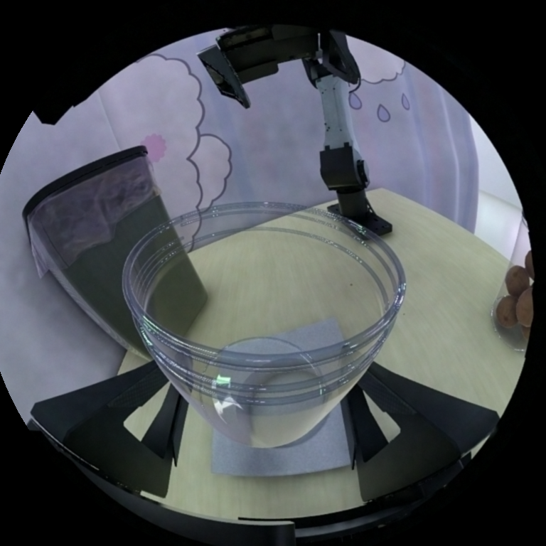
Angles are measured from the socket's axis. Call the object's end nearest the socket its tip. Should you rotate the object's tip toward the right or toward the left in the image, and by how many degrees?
Toward the right, 22°
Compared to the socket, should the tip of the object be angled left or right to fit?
Right.
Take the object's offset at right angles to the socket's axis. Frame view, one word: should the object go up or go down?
up
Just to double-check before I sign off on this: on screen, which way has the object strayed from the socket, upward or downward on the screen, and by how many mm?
Downward, 4.8 mm
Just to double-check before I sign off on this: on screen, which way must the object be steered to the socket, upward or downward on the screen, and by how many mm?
Upward, 4.8 mm
